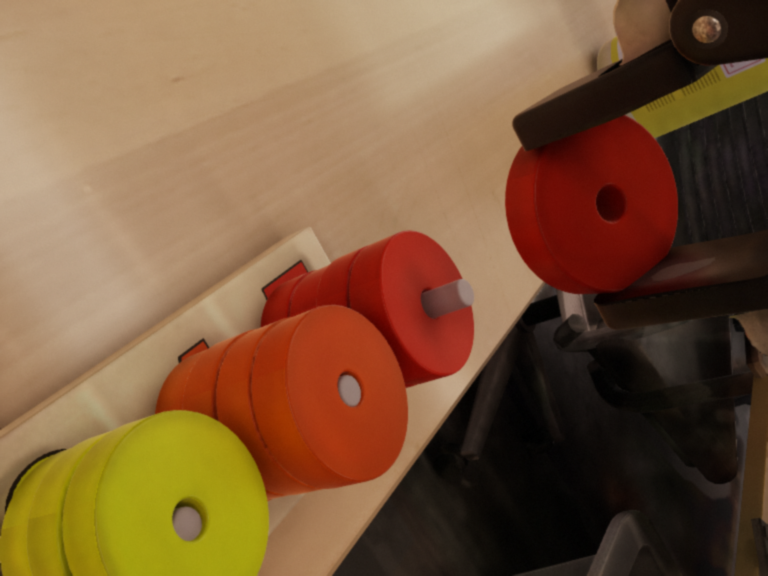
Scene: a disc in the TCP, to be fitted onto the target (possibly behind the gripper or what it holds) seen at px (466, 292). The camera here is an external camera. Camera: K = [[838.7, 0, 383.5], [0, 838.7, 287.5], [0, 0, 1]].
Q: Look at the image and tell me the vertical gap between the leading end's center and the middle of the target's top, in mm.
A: 34 mm
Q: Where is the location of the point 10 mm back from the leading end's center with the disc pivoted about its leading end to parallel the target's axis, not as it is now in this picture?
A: [621, 189]
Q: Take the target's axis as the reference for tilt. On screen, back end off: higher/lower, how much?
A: Lower, 7°
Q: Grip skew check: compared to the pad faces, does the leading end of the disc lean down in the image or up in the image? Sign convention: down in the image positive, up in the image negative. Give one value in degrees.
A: 0
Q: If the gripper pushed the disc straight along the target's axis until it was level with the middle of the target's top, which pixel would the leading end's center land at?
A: [449, 257]
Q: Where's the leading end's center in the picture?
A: [577, 206]
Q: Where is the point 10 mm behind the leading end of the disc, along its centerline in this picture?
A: [609, 200]
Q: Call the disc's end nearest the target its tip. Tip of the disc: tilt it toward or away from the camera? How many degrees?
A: Toward, 29°
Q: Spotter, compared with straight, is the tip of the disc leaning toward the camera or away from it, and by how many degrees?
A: Away from the camera, 29°
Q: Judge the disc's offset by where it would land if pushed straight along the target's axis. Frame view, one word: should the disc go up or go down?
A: down
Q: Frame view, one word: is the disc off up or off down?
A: up
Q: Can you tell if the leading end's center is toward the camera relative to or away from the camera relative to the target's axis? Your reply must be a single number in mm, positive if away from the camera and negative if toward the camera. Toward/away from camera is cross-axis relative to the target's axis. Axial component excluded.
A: -2
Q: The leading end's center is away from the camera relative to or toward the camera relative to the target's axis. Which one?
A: toward
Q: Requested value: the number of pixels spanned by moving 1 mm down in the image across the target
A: 4.2
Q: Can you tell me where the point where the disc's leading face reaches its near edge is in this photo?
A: [506, 225]
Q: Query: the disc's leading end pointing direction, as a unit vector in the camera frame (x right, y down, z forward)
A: [-0.43, 0.04, 0.90]
